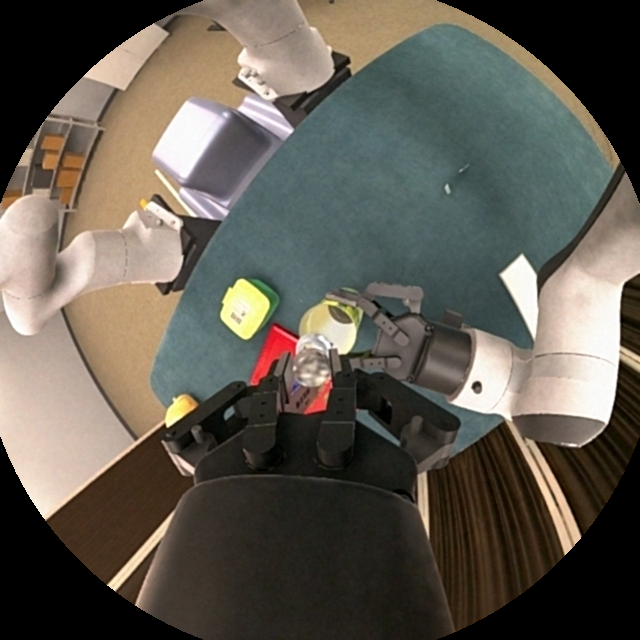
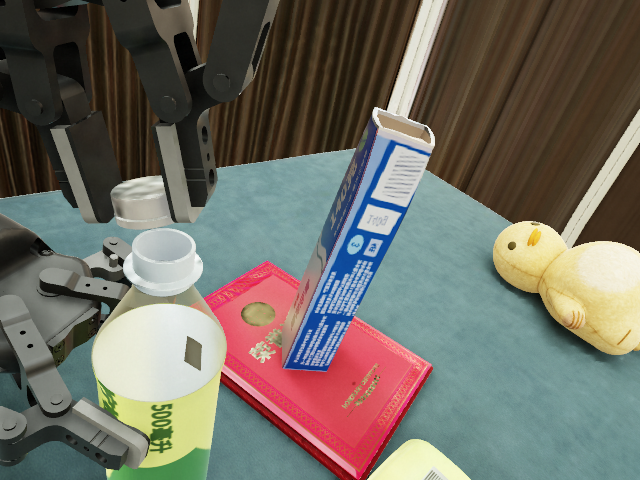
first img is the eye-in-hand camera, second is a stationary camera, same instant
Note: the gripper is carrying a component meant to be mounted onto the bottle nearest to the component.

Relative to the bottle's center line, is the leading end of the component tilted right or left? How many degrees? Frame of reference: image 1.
left, 15.8°
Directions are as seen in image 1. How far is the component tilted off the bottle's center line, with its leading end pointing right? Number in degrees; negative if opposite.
-15.8
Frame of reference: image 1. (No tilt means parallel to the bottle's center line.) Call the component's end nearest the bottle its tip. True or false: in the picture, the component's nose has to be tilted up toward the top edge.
False
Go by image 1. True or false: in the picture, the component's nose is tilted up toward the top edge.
True
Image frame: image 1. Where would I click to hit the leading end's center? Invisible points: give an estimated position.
[311, 363]
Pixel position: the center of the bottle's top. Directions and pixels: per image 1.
[310, 356]
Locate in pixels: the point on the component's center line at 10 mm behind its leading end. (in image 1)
[311, 370]
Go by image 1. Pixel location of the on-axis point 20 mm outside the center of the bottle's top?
[302, 366]
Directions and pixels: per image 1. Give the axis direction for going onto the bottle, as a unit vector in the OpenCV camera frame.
[0.26, -0.25, 0.93]
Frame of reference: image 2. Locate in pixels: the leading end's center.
[153, 215]
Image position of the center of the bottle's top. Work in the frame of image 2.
[164, 244]
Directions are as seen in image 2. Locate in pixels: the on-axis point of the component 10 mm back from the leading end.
[148, 191]
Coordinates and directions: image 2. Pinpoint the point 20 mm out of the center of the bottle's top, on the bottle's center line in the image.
[165, 203]
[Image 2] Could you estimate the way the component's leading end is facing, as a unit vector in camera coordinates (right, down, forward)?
[0.04, 0.90, 0.44]
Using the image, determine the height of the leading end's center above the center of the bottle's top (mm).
12.6 mm
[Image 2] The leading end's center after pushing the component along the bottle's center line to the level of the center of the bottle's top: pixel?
[153, 240]
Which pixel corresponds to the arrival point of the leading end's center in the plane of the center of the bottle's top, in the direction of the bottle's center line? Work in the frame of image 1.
[316, 357]
